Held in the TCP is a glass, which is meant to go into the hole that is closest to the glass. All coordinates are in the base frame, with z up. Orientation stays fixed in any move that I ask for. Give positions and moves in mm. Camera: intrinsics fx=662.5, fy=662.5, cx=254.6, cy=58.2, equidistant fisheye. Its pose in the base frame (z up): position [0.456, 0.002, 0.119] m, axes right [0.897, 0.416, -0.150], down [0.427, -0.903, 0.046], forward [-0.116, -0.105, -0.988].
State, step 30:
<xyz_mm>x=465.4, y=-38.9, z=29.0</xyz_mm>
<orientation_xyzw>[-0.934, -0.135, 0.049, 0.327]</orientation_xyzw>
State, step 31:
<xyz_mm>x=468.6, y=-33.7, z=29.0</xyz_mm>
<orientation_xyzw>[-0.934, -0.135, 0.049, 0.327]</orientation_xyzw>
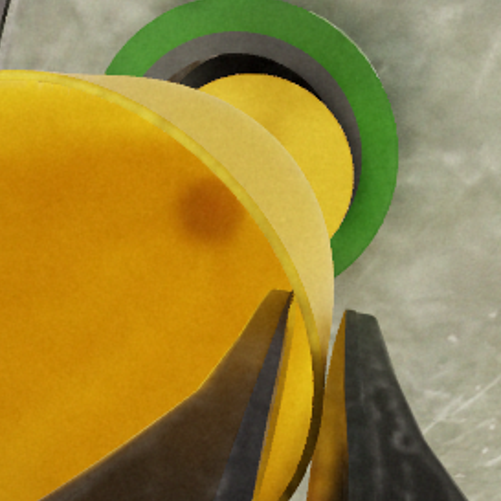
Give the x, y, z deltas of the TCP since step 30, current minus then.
x=3.2, y=5.2, z=0.0
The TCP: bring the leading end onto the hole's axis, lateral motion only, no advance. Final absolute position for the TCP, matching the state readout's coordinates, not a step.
x=460.0, y=-31.0, z=29.0
